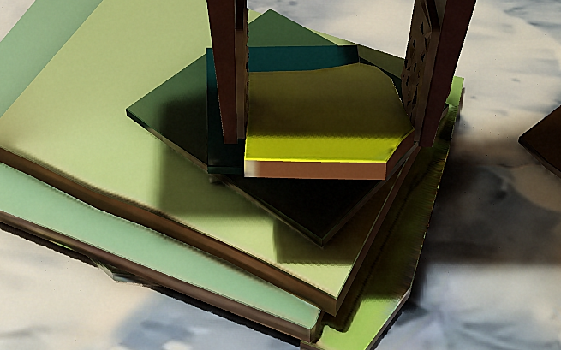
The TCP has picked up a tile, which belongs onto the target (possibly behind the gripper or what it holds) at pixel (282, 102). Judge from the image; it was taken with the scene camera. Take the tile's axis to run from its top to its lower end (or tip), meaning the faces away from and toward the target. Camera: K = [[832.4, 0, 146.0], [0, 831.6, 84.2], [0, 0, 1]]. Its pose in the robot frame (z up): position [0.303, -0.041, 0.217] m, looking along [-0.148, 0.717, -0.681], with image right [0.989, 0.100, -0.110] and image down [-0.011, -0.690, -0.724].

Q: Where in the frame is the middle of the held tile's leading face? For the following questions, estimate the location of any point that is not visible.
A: [324, 121]

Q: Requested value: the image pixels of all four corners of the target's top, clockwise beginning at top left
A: [205, 46], [359, 43], [375, 170], [196, 169]

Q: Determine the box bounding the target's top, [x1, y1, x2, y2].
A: [196, 43, 375, 170]

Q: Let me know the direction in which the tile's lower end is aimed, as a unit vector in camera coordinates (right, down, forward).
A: [0.05, 0.93, 0.36]

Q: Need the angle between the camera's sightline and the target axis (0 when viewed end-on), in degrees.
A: 45

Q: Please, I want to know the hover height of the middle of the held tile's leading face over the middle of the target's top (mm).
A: 16.0

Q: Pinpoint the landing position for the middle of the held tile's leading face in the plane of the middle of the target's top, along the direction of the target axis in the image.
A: [322, 159]

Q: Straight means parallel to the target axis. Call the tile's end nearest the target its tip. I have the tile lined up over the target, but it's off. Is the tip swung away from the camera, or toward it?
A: Toward the camera.

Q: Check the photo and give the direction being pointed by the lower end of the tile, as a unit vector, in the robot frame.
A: [-0.02, -0.38, -0.93]

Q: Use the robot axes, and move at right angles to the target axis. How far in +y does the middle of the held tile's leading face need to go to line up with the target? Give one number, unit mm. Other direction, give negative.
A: 23.5

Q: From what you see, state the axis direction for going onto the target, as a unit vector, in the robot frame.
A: [0.00, 0.00, -1.00]

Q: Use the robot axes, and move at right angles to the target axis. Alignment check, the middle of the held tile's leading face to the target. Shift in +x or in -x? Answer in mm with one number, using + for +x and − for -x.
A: -11.2

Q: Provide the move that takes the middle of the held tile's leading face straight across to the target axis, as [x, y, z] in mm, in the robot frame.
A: [-11.2, 23.5, 0.0]

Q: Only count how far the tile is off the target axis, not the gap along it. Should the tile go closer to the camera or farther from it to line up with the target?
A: Farther

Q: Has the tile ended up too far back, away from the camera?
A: No
